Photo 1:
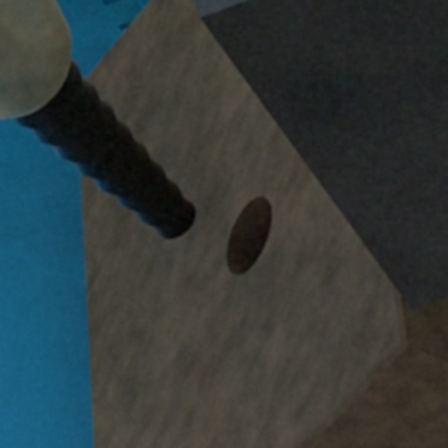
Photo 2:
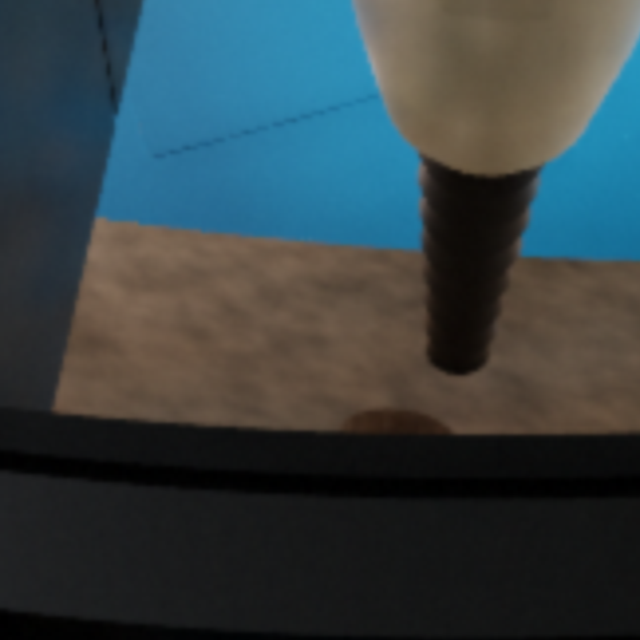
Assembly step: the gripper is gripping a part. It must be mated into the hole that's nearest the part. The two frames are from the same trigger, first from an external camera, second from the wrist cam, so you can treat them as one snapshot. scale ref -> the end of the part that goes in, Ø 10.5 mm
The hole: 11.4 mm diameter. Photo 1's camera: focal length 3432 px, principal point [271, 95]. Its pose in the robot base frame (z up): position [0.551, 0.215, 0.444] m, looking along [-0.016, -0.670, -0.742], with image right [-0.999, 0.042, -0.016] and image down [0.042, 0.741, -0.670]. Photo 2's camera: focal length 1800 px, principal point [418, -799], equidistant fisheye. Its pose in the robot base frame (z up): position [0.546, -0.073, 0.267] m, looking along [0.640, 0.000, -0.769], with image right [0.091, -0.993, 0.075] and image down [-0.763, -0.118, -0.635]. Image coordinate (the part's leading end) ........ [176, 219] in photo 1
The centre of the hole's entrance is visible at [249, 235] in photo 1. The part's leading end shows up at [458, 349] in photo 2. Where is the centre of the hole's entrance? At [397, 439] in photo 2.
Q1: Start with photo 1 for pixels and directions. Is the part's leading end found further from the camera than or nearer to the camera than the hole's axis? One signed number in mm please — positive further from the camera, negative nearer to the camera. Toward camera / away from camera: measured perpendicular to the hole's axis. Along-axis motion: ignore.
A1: 8.6
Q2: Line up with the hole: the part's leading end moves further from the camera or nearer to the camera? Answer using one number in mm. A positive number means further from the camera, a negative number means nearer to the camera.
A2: -8.6
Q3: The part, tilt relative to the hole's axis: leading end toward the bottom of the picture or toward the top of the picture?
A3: down
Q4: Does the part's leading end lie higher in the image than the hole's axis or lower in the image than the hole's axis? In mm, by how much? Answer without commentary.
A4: lower, 1.5 mm
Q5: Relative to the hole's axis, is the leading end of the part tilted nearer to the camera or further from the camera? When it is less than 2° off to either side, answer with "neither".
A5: further
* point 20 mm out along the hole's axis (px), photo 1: [123, 187]
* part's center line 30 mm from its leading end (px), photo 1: [60, 106]
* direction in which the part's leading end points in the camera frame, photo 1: [0.49, 0.52, 0.70]
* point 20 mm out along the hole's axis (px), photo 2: [423, 268]
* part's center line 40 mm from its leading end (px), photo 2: [487, 100]
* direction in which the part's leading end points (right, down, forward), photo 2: [-0.05, 0.93, 0.37]
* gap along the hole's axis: 7.1 mm
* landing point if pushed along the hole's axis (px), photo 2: [449, 406]
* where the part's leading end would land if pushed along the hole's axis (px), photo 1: [219, 236]
